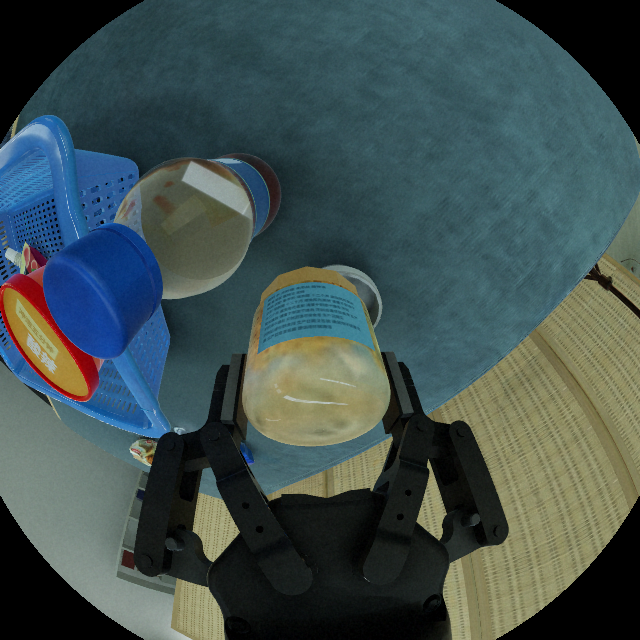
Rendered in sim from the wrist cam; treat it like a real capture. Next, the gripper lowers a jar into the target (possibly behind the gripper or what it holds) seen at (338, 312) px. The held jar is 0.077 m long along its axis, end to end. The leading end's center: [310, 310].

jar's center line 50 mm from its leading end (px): [315, 378]
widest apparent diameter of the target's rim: 82 px
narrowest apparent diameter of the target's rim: 67 px
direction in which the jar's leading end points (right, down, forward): [-0.07, -0.68, 0.73]
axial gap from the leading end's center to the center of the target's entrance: 0.0322 m
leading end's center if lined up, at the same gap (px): [341, 339]
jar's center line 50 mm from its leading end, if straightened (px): [308, 371]
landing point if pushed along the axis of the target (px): [311, 285]
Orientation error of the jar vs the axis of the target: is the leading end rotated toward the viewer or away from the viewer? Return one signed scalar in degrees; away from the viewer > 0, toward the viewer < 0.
-7
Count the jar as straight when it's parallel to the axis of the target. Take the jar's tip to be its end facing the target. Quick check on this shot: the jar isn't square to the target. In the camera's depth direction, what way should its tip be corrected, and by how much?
Away from the camera, 7°
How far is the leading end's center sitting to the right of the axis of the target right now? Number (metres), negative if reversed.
-0.0193
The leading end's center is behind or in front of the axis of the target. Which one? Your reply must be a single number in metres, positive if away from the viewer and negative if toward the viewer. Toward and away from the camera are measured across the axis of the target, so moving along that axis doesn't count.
-0.0251
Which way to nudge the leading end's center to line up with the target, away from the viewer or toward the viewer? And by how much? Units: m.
away, 0.0251 m
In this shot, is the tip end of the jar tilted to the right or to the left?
It's tilted to the left.
